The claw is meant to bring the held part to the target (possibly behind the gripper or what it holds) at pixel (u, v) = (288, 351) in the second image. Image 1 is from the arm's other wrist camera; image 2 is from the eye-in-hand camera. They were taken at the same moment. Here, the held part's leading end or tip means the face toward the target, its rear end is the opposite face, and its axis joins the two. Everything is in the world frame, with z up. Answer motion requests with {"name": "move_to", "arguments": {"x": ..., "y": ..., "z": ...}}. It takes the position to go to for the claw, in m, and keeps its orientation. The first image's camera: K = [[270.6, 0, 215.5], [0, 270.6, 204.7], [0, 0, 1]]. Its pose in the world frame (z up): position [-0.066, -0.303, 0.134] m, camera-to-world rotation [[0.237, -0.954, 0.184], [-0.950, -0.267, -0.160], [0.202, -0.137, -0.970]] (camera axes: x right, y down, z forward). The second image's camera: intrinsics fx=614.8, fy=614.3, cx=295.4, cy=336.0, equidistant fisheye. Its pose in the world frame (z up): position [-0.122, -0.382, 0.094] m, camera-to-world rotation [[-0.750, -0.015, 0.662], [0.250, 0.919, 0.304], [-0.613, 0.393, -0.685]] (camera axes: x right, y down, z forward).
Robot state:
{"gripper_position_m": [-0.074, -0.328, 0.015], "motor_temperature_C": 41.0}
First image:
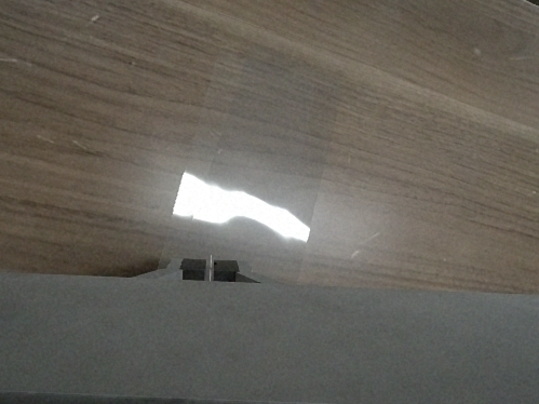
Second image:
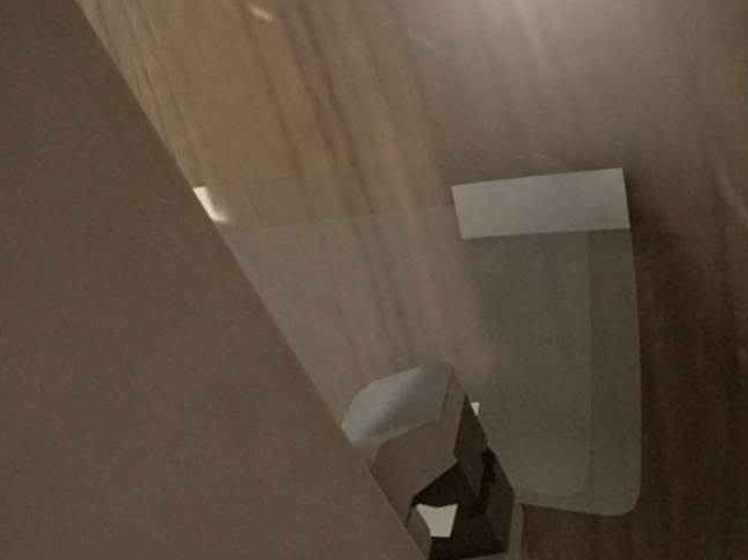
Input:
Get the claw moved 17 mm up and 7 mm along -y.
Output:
{"name": "move_to", "arguments": {"x": -0.074, "y": -0.335, "z": 0.032}}
